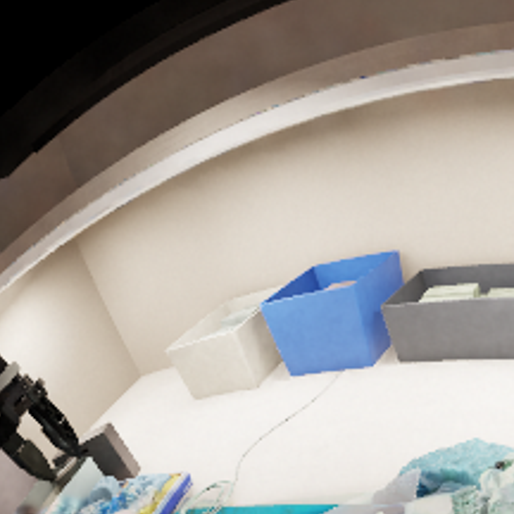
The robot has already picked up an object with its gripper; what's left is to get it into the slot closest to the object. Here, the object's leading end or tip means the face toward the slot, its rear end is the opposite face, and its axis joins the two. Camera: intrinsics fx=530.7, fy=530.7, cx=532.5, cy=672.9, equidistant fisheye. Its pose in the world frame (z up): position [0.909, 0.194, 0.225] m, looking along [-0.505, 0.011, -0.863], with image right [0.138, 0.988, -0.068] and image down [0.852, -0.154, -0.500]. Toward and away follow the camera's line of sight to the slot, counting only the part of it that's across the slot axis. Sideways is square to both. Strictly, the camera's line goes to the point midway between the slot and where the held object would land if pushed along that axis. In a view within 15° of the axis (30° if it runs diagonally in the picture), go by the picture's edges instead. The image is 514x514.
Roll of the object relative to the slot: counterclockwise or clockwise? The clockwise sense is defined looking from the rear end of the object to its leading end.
counterclockwise
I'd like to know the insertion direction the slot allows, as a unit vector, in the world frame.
[-1.00, 0.00, 0.00]
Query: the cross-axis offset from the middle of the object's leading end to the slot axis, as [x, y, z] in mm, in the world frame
[0.0, -15.7, -7.1]
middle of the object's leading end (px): (69, 463)
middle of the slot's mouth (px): (74, 456)
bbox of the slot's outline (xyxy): [61, 447, 89, 465]
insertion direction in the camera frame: [-0.14, -0.85, 0.50]
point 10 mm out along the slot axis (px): (70, 462)
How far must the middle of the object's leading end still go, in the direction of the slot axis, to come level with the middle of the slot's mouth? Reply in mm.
Can't tell exactly from this far: roughly 0 to 49 mm. A closer look would help.
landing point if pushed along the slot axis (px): (81, 446)
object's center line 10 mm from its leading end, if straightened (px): (65, 469)
